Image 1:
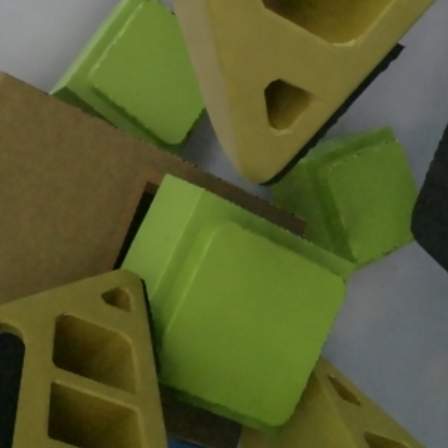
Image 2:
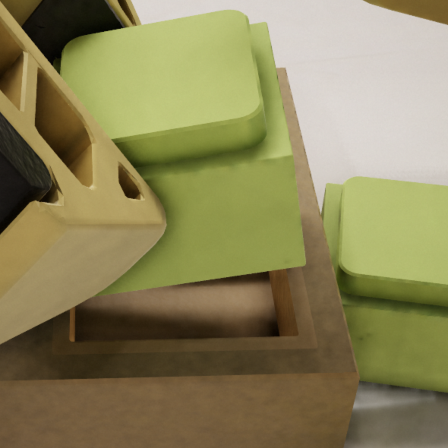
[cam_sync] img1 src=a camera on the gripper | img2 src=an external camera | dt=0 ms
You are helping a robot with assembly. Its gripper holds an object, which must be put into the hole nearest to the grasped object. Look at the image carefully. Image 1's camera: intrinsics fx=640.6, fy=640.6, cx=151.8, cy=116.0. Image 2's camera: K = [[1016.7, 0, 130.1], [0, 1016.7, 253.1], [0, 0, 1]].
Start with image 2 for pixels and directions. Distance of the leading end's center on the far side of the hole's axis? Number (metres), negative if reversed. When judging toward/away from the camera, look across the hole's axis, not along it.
0.0018

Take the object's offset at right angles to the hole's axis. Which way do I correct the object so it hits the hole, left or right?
left

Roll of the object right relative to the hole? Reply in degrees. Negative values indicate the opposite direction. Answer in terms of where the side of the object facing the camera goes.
-1

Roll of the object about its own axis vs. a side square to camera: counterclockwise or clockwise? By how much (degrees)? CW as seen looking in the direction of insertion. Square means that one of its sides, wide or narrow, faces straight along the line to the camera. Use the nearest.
Clockwise, 6 degrees

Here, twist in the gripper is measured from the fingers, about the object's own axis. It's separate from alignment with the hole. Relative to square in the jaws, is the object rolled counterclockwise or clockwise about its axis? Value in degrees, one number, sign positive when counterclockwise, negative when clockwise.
-1

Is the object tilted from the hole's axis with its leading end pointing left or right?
Right

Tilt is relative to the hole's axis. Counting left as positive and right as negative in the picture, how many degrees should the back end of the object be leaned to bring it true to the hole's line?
-11°

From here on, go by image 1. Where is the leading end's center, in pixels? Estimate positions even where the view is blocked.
(200,282)

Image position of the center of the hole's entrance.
(186,285)

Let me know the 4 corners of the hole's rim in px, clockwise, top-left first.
(147,180), (274,239), (225,389), (85,336)

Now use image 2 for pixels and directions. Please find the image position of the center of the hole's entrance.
(177,258)

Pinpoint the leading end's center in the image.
(184,207)

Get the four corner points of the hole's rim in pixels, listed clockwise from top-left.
(72,191), (270,187), (299,336), (69,341)

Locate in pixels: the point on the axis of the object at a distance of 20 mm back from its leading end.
(160,96)

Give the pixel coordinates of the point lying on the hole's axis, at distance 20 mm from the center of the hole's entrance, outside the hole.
(181,155)

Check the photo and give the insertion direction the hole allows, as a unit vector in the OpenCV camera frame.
[0.01, 0.72, 0.69]

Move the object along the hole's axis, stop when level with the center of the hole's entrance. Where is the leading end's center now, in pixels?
(182,250)

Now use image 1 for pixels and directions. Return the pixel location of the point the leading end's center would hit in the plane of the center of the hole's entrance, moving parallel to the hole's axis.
(180,277)
